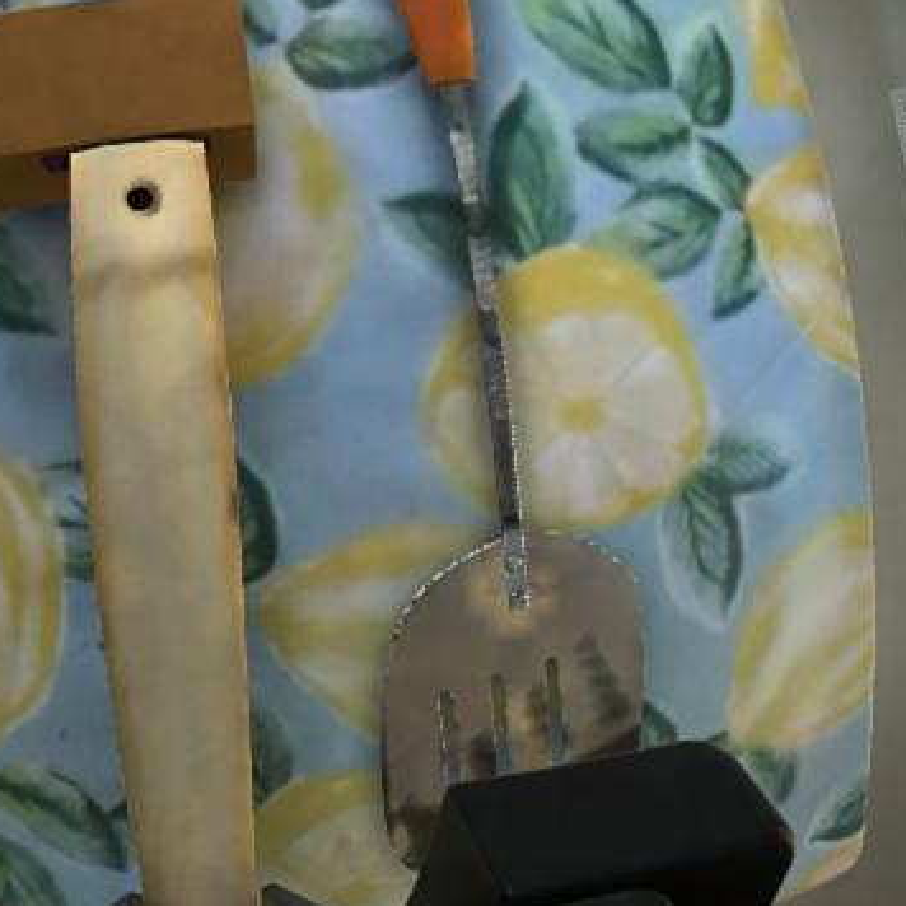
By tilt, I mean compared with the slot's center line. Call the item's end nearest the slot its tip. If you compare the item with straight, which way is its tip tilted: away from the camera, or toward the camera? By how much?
Away from the camera, 4 degrees
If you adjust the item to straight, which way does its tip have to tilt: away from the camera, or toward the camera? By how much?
Toward the camera, 4 degrees
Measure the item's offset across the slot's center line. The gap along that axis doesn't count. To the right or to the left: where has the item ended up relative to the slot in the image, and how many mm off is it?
To the right, 1.7 mm
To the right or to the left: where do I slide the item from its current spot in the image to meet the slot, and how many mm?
To the left, 1.7 mm
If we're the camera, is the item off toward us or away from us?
toward us
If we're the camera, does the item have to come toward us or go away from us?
away from us
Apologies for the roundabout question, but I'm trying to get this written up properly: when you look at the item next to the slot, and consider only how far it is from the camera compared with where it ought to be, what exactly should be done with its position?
Move it farther from the camera
